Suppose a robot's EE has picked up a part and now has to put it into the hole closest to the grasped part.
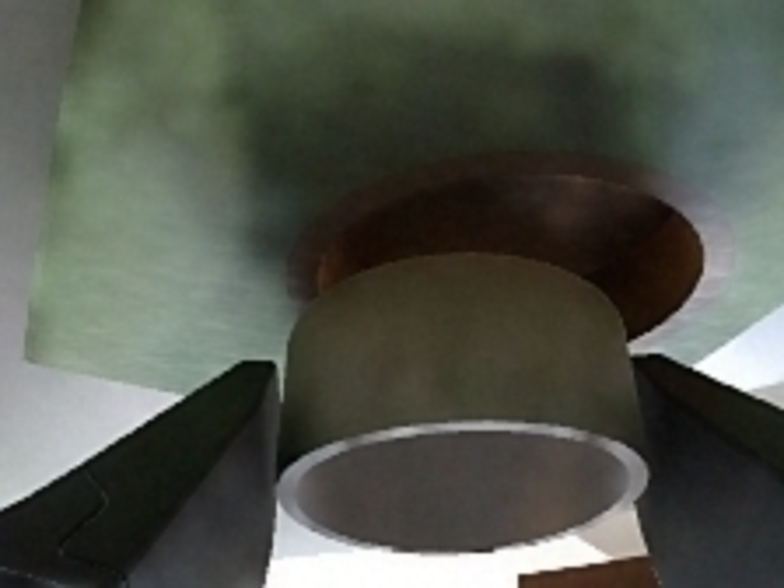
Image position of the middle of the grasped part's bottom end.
[456, 339]
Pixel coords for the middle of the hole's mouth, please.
[513, 290]
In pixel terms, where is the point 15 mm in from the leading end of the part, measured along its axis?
[461, 462]
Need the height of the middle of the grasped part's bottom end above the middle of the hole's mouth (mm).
1 mm
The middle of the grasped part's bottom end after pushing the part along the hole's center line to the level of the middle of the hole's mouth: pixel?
[456, 330]
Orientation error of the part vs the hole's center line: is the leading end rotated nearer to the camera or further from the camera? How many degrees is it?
further, 3°
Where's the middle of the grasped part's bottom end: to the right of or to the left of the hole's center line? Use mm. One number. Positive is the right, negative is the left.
-6
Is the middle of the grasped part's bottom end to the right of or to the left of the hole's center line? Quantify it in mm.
left, 6 mm
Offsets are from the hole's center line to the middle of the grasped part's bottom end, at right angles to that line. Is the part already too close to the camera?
No
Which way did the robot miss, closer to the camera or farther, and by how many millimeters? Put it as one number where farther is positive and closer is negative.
+9 mm
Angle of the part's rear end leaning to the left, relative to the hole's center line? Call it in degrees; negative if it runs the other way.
-1
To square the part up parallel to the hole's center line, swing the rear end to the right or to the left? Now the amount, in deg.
left, 1°
